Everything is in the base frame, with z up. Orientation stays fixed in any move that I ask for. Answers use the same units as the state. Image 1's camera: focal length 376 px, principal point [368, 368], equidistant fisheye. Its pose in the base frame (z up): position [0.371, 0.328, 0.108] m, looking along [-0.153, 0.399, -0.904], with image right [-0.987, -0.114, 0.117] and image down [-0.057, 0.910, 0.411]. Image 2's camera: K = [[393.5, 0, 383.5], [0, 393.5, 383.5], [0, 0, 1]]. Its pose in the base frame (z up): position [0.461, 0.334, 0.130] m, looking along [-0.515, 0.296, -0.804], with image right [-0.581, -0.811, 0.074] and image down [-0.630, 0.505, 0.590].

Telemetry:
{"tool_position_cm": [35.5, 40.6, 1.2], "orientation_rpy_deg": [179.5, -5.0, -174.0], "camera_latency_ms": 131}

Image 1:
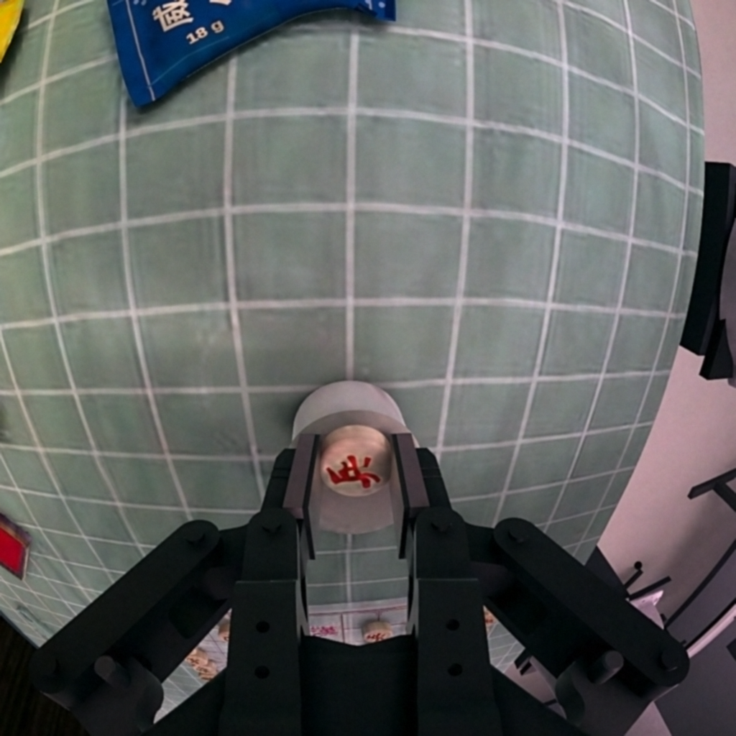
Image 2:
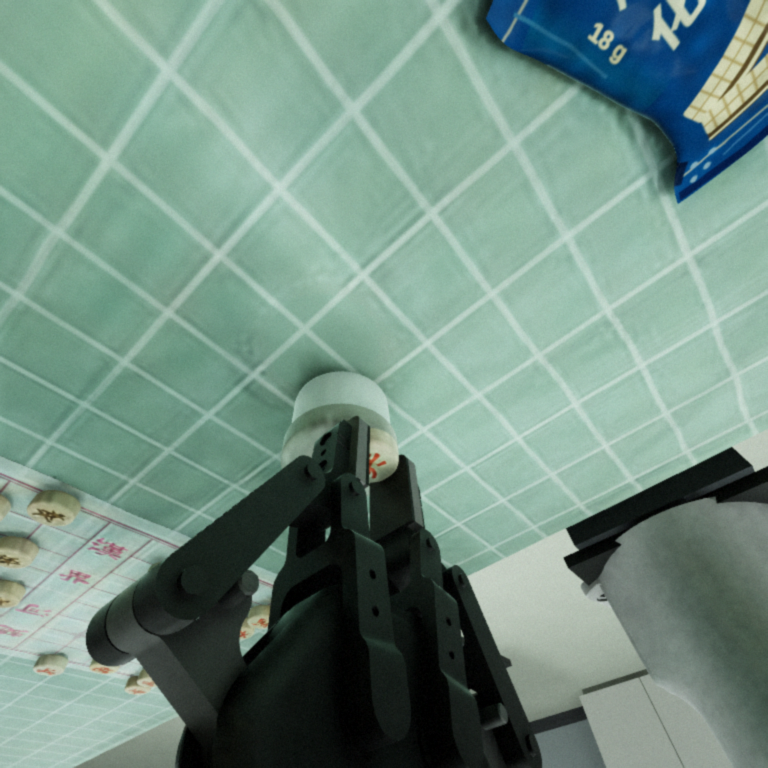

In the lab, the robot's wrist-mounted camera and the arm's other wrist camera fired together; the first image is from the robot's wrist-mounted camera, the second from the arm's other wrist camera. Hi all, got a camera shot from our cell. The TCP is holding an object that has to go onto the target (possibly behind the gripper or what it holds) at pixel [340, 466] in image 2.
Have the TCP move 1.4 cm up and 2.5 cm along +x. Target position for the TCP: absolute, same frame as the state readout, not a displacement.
[38.0, 40.6, 2.6]
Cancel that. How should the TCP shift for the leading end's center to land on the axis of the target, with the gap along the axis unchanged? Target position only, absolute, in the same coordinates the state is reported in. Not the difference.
[35.3, 42.5, 1.2]
